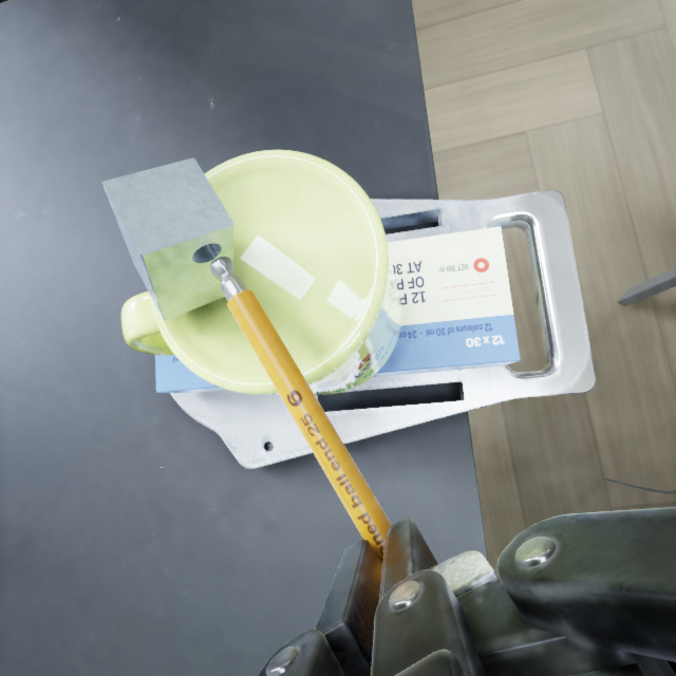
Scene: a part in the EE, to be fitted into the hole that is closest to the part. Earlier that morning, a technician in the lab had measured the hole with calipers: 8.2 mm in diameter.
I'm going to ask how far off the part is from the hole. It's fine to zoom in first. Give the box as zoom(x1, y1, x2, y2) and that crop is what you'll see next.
zoom(160, 240, 280, 360)
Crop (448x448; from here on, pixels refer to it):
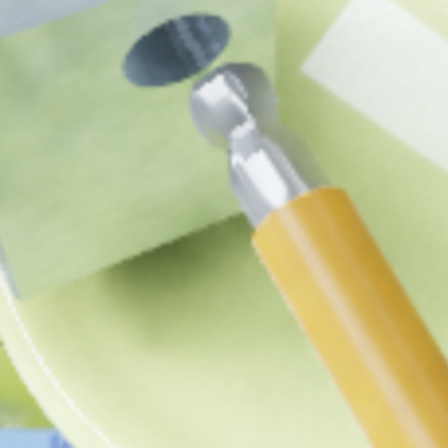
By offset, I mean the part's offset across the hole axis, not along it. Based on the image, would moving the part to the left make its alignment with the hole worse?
No
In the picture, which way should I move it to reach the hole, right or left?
left
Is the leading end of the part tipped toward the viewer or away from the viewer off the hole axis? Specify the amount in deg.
5 degrees toward
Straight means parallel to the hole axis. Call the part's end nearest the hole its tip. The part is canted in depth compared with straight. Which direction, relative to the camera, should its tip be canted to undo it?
Away from the camera
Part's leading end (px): (219, 79)
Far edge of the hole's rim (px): (192, 76)
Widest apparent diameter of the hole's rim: 116 px
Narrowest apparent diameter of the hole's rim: 60 px
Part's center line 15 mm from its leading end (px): (321, 254)
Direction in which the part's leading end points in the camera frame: [-0.52, -0.85, 0.13]
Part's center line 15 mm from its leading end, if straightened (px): (318, 250)
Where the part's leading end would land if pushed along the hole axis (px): (197, 42)
